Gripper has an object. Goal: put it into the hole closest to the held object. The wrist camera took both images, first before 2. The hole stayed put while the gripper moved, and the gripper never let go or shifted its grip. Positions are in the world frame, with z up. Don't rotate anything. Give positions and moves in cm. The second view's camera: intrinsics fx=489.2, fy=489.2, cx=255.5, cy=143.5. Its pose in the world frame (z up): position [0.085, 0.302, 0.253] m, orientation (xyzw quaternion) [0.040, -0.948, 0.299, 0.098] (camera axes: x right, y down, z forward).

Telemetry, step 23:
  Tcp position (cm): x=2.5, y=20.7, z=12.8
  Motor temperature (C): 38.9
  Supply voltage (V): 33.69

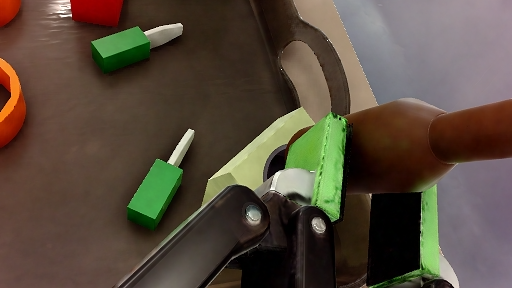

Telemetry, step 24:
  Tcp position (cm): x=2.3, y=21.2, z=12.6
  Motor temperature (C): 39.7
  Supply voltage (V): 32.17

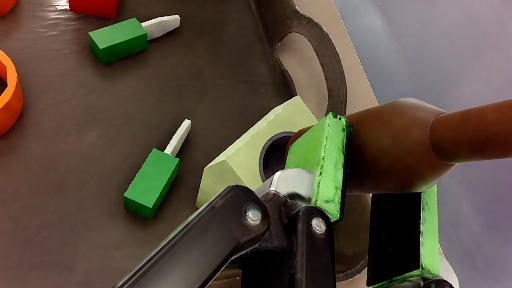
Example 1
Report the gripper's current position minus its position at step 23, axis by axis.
x=-0.2, y=0.5, z=-0.2

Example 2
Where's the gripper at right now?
x=2.3, y=21.2, z=12.6

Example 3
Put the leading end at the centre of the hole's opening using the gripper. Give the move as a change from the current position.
x=0.0, y=-1.8, z=-3.4
